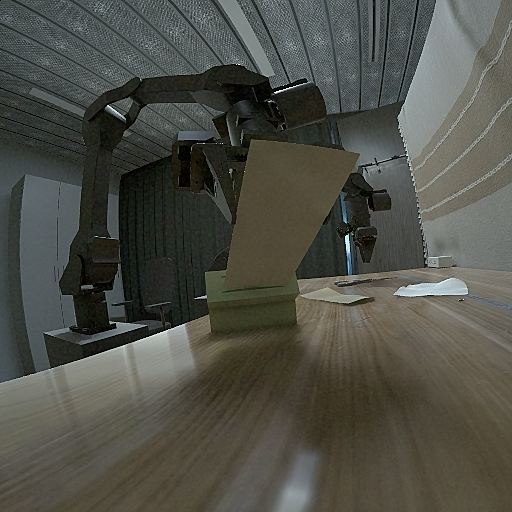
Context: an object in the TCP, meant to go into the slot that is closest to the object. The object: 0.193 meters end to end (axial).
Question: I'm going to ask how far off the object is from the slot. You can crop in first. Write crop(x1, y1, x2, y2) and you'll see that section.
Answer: crop(170, 80, 420, 330)
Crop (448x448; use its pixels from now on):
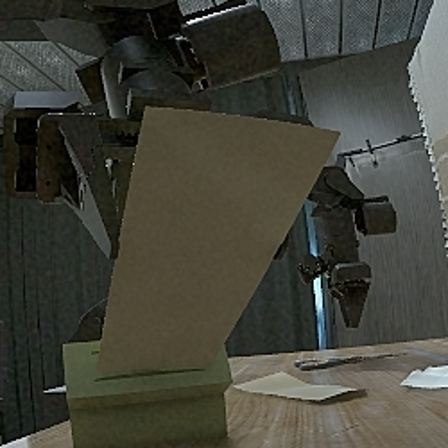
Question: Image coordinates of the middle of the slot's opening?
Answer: (153, 373)
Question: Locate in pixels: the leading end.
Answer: (154, 368)
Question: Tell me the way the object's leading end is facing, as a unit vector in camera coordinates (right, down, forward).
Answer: [-0.18, 0.56, 0.81]
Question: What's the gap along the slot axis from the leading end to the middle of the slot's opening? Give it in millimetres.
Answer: Unclear from this far: roughly 0 to 20 mm. A closer look would settle it.
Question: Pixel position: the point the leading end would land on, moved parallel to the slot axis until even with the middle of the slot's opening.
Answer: (153, 374)
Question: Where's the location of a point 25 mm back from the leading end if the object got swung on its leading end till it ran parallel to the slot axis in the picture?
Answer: (159, 354)
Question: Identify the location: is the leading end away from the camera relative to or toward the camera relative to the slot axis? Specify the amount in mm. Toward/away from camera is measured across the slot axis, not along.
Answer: toward, 1 mm
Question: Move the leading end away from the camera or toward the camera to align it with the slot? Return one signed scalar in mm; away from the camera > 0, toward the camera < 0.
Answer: 1
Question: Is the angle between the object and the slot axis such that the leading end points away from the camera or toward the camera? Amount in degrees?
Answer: toward, 7°
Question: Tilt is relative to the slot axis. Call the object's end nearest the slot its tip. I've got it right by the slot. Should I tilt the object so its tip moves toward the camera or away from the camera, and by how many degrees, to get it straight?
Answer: Tip away from the camera, 7°
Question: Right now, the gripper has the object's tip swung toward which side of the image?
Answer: Left
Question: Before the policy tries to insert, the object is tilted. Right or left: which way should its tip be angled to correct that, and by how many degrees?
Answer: Right, 3 degrees
